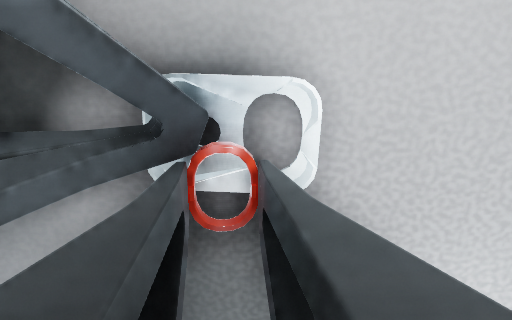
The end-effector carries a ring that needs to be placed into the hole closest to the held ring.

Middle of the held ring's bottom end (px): (223, 185)
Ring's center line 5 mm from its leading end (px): (223, 192)
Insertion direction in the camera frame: [0.02, -0.31, 0.95]

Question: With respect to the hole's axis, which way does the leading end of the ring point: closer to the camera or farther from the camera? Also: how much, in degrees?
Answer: 0°
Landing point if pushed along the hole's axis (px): (224, 181)
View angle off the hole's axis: 15°
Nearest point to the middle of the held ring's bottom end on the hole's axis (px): (230, 139)
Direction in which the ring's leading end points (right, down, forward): [-0.10, -0.35, 0.93]
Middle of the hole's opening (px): (231, 136)

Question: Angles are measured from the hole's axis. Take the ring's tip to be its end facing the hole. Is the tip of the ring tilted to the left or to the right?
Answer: The tip is tilted to the left.

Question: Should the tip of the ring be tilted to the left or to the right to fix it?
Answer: The tip should be tilted to the right.

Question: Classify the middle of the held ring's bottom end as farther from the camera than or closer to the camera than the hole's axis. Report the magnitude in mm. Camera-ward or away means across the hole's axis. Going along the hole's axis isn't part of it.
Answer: 15 mm farther

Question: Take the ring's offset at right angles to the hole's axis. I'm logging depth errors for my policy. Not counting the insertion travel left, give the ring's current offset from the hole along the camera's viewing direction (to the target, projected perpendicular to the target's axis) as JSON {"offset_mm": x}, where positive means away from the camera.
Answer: {"offset_mm": 15}
